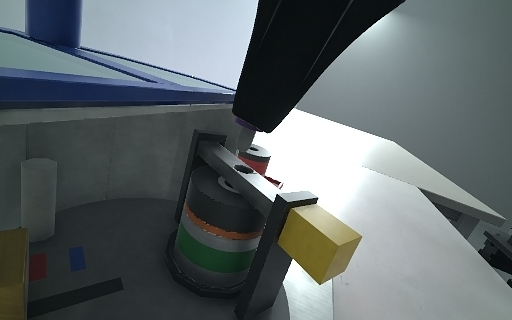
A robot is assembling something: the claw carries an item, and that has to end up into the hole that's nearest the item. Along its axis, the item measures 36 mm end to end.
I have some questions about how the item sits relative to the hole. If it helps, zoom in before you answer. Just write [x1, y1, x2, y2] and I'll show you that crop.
[190, 120, 290, 220]
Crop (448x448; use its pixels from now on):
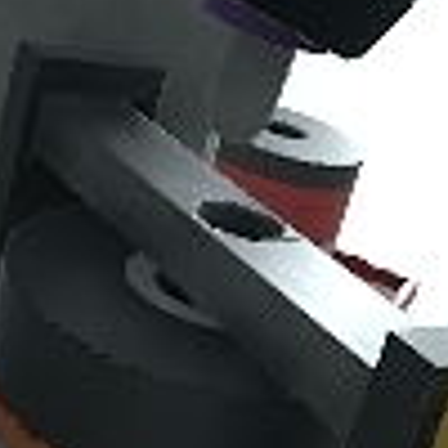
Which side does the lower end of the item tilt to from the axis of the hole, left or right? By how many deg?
3° left
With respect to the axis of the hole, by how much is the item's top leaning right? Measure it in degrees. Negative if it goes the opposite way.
+3
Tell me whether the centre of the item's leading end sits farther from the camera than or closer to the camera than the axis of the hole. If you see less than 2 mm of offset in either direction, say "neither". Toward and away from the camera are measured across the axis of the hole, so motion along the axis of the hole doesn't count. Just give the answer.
neither
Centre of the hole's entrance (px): (240, 220)
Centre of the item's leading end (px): (229, 134)
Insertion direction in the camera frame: [-0.29, 0.91, 0.30]
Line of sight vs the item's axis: 74°
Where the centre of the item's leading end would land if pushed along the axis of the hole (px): (207, 210)
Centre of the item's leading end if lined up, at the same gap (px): (262, 145)
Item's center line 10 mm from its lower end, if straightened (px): (252, 57)
